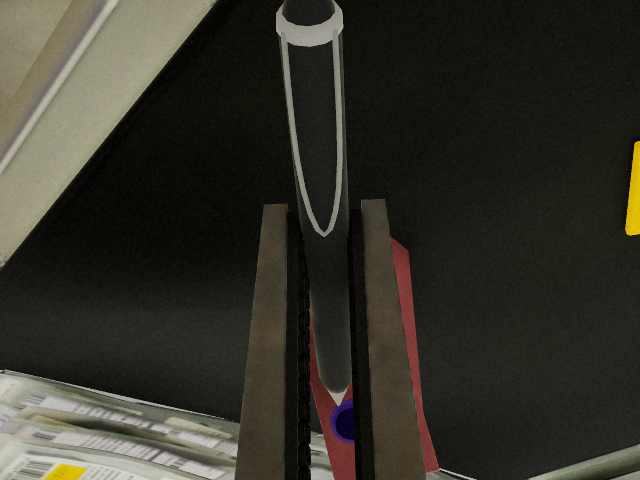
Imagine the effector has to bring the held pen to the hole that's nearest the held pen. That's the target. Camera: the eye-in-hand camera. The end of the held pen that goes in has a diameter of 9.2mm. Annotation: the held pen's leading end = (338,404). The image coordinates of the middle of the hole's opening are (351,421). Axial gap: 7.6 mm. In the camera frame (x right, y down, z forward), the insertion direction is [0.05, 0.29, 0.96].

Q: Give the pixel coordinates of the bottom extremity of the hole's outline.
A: (351,440)

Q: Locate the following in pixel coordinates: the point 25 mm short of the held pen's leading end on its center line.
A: (335,363)

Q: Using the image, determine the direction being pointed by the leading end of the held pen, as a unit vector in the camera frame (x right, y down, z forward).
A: [0.05, 0.60, 0.80]

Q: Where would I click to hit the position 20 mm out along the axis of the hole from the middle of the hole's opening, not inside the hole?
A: (351,417)

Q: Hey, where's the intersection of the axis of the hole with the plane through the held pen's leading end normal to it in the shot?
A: (351,419)

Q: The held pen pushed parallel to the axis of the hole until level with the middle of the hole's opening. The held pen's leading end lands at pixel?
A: (339,406)

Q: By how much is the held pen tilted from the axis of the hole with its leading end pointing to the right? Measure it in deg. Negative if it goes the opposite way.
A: 1

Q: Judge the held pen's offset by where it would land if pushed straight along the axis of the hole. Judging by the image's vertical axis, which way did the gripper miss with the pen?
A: Up

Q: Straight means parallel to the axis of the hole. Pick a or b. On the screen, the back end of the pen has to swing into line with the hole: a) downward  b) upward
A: a
